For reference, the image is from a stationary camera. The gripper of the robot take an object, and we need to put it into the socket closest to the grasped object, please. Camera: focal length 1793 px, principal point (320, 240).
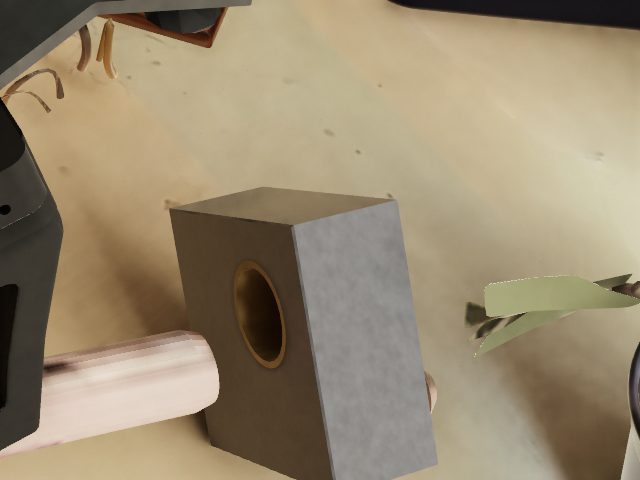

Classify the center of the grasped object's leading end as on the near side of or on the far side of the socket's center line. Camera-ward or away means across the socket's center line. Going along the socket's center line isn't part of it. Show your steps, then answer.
Leading end at (202, 367), socket at (259, 314)
Gap along the axis ≈ 17.0 mm
Pushed straight in, it lands at (256, 352)
Its miss has a component of 12.7 px to the far side
Scale that way ≈ 1.47 px/mm
Offset = 12.7 / 1.47 = 8.6 mm
=> far side
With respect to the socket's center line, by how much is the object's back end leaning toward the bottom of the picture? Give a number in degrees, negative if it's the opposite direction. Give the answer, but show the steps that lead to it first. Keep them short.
Leading end at (202, 367)
30 mm back along its center line: (103, 394)
If it were straight, that would be at (103, 395)
The difference has a component of 1.2 px toward the top of the picture
At about 3.71 px/mm, that's 1.2 / 3.71 = 0.3 mm
Its back end leans asin(0.3 / 30) = 1° that way, so its leading end points toward the bottom of the picture
=> -1
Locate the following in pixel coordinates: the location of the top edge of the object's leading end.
(192, 330)
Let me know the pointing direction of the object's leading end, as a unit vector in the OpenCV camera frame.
[0.86, -0.21, 0.46]
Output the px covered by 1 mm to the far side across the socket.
1.5
